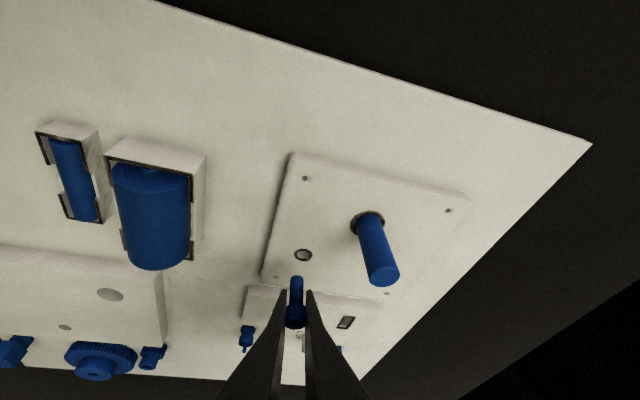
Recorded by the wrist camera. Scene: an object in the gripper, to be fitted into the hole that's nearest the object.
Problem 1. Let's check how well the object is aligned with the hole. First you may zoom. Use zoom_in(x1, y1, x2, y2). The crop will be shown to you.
zoom_in(210, 210, 350, 350)
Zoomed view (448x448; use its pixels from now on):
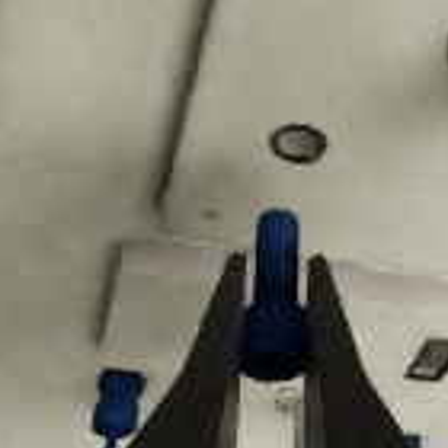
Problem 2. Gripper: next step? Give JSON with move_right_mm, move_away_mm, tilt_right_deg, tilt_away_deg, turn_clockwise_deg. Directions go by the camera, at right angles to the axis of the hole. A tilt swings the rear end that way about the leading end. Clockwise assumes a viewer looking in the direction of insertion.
{"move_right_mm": 3.6, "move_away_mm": 4.8, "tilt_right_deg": 0, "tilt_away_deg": 2, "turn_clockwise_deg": 0}
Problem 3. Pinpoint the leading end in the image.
x=278, y=222
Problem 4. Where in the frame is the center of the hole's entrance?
x=298, y=144
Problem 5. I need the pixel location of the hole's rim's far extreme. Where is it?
x=298, y=158
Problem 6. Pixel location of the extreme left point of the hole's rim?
x=277, y=144
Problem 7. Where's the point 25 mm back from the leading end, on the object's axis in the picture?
x=274, y=346
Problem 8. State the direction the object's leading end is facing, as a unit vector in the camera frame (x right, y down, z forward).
[-0.04, -0.58, 0.81]
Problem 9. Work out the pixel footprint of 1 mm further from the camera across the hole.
3.1
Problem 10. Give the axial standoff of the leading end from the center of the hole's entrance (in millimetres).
23.2 mm
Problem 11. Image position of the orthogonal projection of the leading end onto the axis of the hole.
x=296, y=237
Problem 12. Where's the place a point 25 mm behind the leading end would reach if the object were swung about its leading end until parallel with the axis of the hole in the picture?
x=273, y=349
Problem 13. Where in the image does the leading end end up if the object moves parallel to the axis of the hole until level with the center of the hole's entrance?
x=282, y=129
